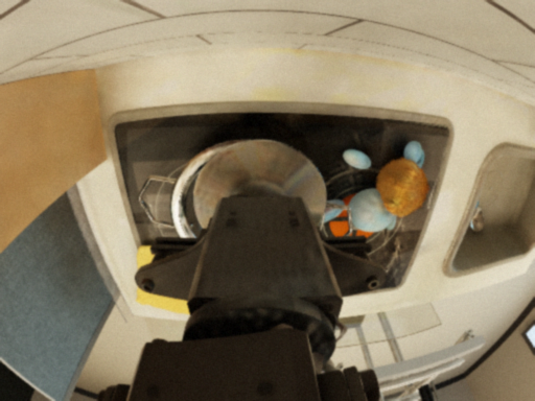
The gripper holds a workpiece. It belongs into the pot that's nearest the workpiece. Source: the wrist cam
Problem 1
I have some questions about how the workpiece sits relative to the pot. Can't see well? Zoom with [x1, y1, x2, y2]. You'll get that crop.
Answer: [120, 50, 410, 340]
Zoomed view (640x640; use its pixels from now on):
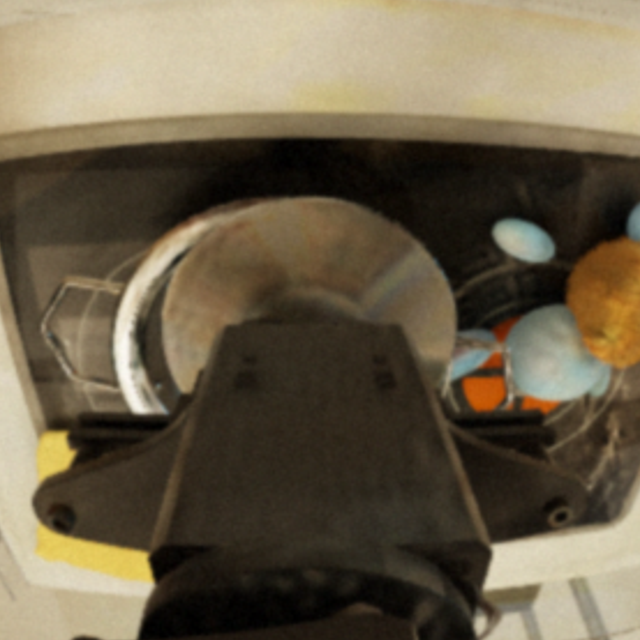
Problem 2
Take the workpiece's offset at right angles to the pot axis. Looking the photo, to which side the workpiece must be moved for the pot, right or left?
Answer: Left
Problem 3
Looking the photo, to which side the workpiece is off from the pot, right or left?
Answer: Right
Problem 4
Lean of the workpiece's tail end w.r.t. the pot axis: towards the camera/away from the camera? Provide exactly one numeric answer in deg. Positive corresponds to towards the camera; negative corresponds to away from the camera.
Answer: -1
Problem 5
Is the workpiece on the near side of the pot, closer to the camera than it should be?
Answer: Yes
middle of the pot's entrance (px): (279, 370)
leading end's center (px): (308, 342)
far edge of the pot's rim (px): (279, 480)
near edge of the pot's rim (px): (282, 224)
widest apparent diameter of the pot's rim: 297 px
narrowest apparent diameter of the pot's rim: 251 px
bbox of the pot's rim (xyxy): [133, 225, 430, 479]
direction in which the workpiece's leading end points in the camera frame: [-0.03, -0.49, 0.87]
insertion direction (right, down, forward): [-0.03, -0.48, 0.87]
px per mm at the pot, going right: 3.4
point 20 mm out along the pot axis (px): (277, 411)
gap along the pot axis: 3.4 mm
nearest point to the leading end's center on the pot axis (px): (279, 376)
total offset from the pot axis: 14.2 mm
